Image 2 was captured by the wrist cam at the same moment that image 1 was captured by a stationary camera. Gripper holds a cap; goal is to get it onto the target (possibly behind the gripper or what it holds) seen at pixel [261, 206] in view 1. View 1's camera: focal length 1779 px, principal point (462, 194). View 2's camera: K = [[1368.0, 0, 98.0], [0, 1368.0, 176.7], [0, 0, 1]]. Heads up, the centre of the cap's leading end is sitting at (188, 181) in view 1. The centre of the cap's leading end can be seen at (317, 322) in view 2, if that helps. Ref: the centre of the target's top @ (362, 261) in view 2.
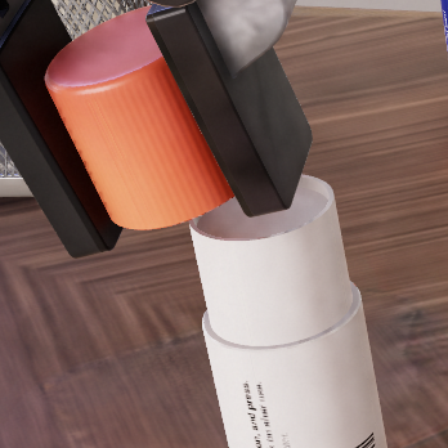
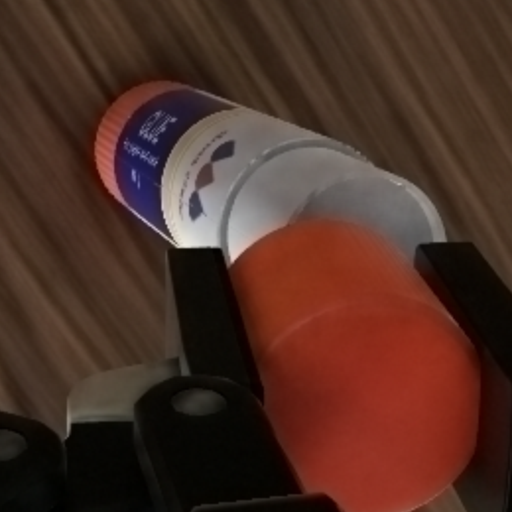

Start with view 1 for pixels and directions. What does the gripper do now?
Tilt the cap's tail end 12 degrees right, pivoting on its leading end. Shift the cap 11 mm right and 1 mm away from the camera. Then slide it straight on.
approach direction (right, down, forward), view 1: [0.13, 0.89, 0.44]
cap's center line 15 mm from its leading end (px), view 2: (344, 373)
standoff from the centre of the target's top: 7 mm
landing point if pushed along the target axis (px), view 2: (295, 306)
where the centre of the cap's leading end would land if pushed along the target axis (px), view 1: (197, 222)

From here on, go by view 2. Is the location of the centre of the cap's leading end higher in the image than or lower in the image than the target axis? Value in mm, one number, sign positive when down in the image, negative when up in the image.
5

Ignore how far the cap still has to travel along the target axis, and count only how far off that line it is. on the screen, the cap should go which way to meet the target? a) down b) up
b
